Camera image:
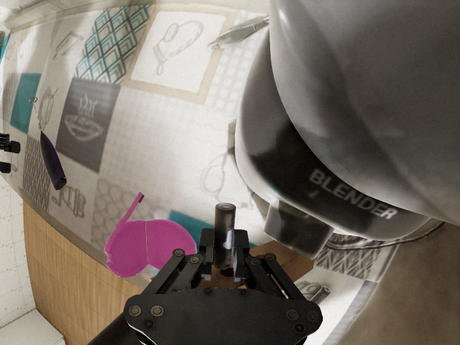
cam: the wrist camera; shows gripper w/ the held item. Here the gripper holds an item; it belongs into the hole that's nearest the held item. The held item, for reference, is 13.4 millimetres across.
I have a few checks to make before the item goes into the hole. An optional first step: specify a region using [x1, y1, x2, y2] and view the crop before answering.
[160, 170, 280, 290]
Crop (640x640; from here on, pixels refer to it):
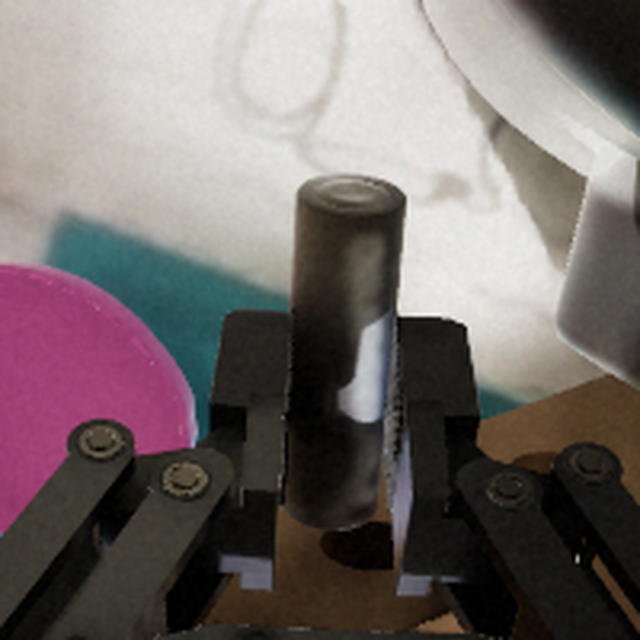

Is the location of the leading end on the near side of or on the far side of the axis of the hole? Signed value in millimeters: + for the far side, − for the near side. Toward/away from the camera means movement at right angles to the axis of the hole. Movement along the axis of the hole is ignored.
-2.3

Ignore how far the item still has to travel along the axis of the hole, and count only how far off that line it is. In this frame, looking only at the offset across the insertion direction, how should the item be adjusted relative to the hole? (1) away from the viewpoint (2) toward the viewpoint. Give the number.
1

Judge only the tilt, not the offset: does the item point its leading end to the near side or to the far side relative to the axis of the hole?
Far side

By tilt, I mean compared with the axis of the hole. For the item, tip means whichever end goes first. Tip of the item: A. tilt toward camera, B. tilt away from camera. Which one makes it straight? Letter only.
A

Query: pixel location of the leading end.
(329, 509)

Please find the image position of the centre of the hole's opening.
(371, 544)

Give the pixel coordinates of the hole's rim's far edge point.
(371, 520)

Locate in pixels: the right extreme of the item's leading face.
(376, 513)

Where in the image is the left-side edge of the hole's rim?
(319, 541)

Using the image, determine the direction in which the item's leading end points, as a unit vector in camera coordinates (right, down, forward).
[-0.07, 0.97, 0.24]

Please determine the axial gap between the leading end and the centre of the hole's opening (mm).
6.6

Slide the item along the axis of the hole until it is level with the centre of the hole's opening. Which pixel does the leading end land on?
(326, 549)
